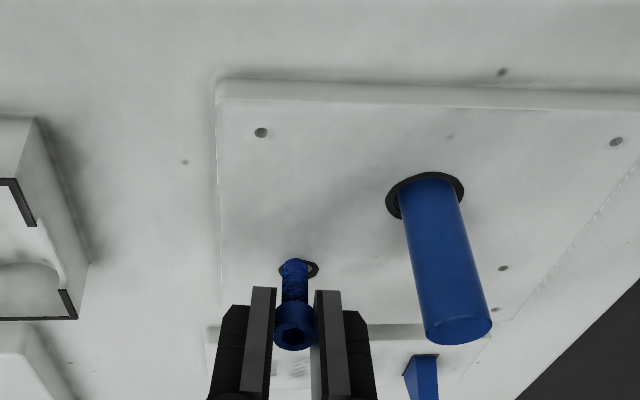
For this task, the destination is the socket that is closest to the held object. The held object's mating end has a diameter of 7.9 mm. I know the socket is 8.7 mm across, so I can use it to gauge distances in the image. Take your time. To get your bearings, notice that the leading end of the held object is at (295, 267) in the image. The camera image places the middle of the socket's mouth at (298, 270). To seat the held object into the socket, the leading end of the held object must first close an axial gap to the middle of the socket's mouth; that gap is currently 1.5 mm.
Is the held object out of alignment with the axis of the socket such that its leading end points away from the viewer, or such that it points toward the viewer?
away

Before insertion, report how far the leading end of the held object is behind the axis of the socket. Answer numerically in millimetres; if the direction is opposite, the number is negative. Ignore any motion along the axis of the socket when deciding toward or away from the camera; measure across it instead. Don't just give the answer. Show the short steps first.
Leading end at (295, 267), socket at (298, 270)
Gap along the axis ≈ 1.5 mm
Pushed straight in, it lands at (295, 263)
Its miss has a component of 7.4 px toward the viewer
Scale that way ≈ 1.67 px/mm
Offset = 7.4 / 1.67 = 4.4 mm
So: -4.4

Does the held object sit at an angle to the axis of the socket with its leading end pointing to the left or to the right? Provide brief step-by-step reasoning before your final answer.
Leading end at (295, 267)
20 mm back along its center line: (294, 315)
If it were straight, that would be at (298, 326)
The difference has a component of 3.4 px to the left
At about 3.48 px/mm, that's 3.4 / 3.48 = 1.0 mm
Its back end leans asin(1.0 / 20) = 3° that way, so its leading end points to the right
So: right

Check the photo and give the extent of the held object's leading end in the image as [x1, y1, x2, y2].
[282, 258, 308, 276]

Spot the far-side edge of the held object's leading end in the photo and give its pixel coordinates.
(295, 276)

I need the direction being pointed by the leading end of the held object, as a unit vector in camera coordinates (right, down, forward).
[-0.02, -0.59, 0.80]

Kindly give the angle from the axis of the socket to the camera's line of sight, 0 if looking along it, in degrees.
59 degrees

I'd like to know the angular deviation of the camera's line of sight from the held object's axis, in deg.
43 degrees

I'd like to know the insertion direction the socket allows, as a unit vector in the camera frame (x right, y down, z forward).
[-0.07, -0.78, 0.62]

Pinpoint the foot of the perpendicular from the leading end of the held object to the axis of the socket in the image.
(299, 274)
